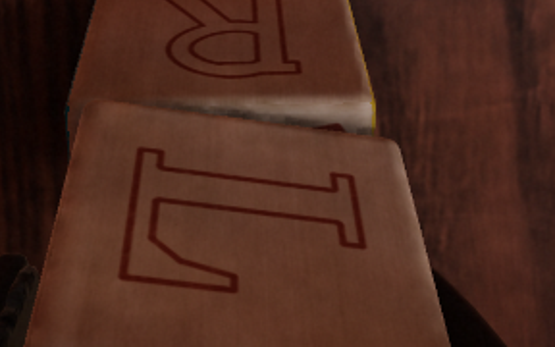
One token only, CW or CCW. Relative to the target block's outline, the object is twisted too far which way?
CW
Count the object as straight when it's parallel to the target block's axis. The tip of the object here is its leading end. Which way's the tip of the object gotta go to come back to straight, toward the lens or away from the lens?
Away
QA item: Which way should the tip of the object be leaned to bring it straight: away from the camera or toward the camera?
The tip should be leaned 2° away from the camera.
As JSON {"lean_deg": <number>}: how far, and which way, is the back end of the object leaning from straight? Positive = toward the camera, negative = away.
{"lean_deg": -2}
